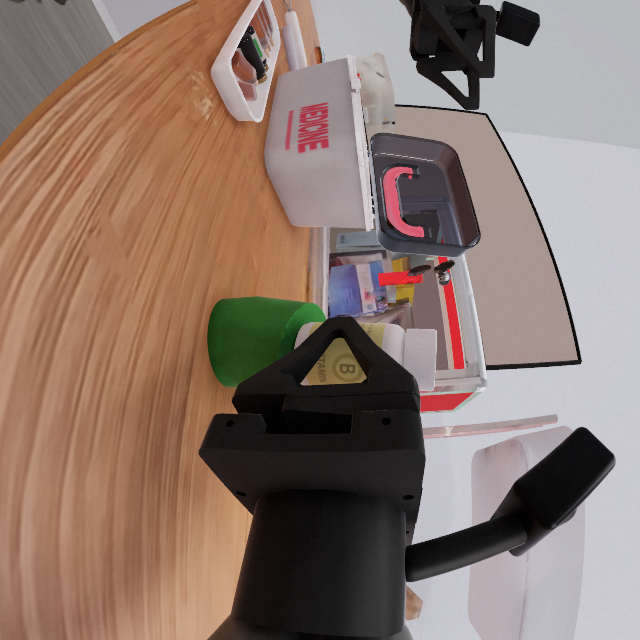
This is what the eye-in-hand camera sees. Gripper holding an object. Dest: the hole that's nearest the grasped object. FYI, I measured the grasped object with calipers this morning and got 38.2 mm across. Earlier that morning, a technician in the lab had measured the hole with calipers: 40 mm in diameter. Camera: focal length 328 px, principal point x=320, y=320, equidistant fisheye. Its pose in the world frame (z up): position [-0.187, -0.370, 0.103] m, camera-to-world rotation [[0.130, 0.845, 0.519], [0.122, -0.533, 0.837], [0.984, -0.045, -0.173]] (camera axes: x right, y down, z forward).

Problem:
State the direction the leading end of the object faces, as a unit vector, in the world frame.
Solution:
[0.03, 0.17, -0.98]

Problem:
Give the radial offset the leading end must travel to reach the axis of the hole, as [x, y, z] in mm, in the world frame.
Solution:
[6.7, 7.5, 2.7]

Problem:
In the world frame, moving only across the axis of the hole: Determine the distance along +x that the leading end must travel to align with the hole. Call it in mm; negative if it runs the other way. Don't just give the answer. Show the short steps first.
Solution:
Move down in the image ≈ -0.4 mm, along [0.74, -0.64, -0.23]
Move farther from the camera ≈ 10.4 mm, along [0.68, 0.69, 0.25]
x: -0.4 × 0.74 + 10.4 × 0.68 = 6.8 mm
So: 6.8

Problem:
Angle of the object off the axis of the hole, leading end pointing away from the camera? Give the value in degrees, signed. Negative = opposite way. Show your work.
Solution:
If it were straight, the object would be seen about 62° from end-on
It's seen about 68° from end-on
Its back end leans 68 - 62 = 6° farther from the camera, so its leading end points closer to the camera
So: -6

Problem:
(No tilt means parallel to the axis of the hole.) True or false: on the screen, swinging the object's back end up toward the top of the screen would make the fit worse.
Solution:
True

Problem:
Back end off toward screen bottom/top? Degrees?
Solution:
Toward screen top, 8°

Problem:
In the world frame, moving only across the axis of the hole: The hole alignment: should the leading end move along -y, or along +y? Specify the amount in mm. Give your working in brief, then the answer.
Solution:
Move down in the image ≈ -0.4 mm, along [0.74, -0.64, -0.23]
Move farther from the camera ≈ 10.4 mm, along [0.68, 0.69, 0.25]
y: -0.4 × -0.64 + 10.4 × 0.69 = 7.4 mm
So: 7.4 mm +y

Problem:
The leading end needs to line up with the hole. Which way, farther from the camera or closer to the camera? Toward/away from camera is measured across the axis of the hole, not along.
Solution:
Farther

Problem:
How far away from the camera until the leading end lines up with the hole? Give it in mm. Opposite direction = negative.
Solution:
10.4

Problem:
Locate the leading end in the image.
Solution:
x=304, y=354

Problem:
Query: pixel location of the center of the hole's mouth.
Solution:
x=306, y=354

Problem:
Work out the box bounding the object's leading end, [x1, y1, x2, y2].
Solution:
[291, 323, 315, 384]

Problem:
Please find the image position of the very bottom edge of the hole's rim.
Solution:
x=299, y=385

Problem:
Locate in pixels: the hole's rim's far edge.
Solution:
x=319, y=356

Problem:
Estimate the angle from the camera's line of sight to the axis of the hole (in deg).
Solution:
62

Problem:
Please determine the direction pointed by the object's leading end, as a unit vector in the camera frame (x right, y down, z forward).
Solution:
[-0.94, -0.02, 0.33]

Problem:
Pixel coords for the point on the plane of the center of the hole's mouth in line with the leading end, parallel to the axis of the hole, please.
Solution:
x=298, y=353
